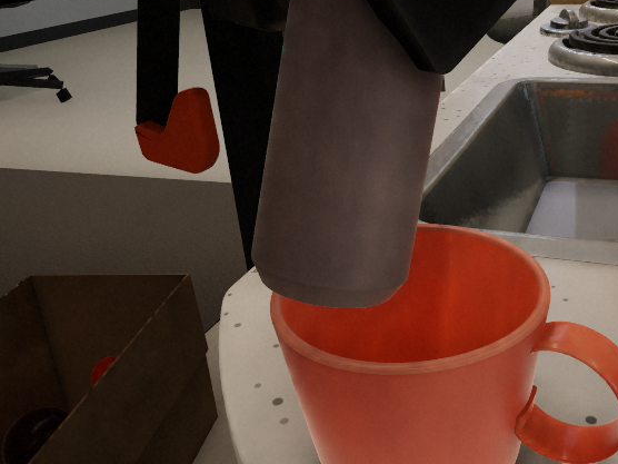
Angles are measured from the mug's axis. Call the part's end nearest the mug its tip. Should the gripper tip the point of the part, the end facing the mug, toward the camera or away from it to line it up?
Away from it
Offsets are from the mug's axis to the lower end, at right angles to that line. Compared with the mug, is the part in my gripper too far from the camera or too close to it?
It's too close to the camera.
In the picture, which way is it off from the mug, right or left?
left
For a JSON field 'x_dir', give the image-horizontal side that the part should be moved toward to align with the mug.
right
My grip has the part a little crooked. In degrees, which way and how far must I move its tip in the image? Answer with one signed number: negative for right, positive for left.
-15°
